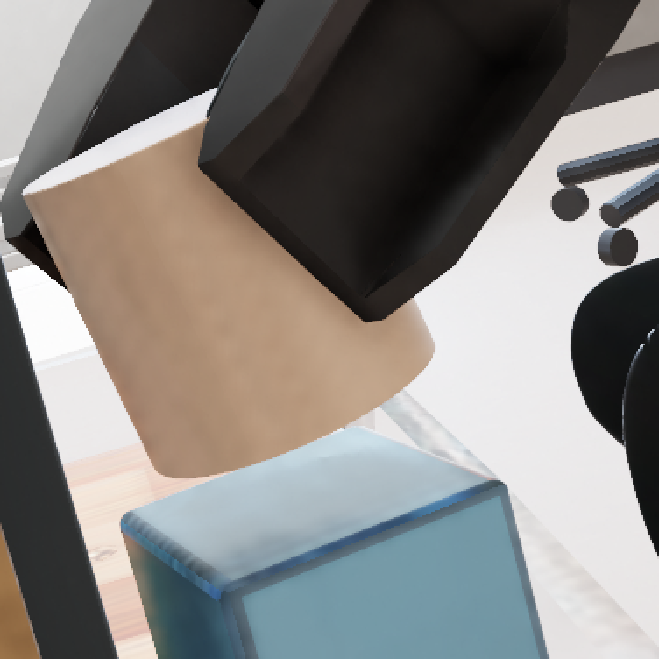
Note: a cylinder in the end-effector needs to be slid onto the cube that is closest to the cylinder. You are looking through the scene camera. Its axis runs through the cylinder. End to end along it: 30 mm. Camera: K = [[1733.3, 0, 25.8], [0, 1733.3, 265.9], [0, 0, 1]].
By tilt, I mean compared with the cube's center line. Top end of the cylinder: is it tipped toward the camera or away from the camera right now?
away
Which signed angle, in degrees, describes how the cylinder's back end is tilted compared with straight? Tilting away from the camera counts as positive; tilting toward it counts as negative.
+2°
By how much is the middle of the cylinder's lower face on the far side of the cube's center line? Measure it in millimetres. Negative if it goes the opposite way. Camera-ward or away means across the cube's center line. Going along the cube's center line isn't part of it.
-3.8
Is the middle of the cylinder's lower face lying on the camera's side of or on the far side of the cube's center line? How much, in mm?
Camera's side, 3.8 mm
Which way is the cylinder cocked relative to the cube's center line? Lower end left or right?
Right
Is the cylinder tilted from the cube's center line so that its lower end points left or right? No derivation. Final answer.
Right
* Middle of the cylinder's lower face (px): (292, 405)
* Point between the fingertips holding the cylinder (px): (183, 264)
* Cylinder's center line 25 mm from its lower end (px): (182, 170)
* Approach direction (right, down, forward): [0.27, 0.95, 0.17]
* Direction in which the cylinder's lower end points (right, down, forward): [0.43, 0.89, 0.12]
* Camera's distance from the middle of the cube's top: 17.5 cm
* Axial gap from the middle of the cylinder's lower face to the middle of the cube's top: 10.3 mm
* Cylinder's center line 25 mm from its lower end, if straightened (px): (226, 155)
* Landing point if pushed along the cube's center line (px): (319, 504)
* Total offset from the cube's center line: 4.1 mm
